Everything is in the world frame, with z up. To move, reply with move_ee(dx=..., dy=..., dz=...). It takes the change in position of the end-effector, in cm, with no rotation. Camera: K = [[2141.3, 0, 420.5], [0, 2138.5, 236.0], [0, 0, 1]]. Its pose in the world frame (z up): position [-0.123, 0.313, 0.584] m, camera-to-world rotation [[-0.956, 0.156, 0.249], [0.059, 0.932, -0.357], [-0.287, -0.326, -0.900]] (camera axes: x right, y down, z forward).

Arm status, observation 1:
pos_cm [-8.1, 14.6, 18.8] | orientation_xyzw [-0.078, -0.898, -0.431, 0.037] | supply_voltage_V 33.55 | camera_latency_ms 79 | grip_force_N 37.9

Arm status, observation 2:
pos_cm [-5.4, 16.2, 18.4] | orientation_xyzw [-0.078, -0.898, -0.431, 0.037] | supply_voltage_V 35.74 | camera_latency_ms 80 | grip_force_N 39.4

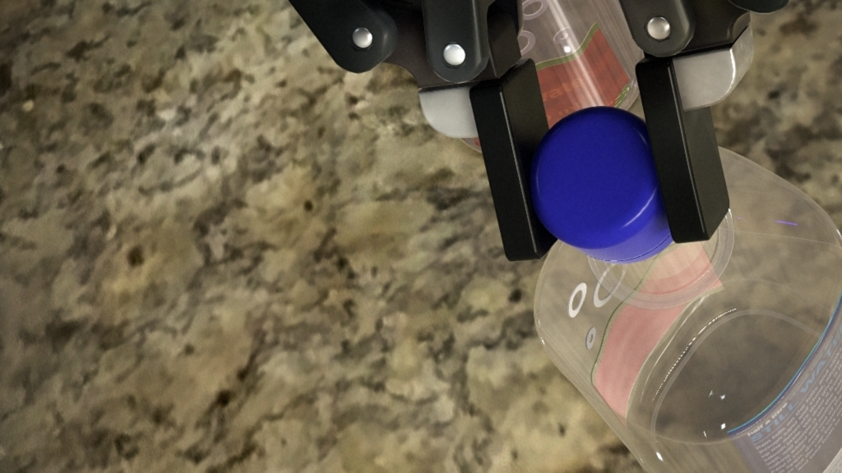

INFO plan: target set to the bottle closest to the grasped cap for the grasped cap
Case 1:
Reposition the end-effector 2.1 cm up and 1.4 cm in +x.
move_ee(dx=1.4, dy=0.0, dz=2.1)

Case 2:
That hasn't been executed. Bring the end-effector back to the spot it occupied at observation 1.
move_ee(dx=-2.7, dy=-1.6, dz=0.4)

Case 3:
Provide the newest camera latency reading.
80 ms

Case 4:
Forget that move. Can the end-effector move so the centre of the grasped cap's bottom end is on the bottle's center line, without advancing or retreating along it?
move_ee(dx=-0.2, dy=0.2, dz=0.0)
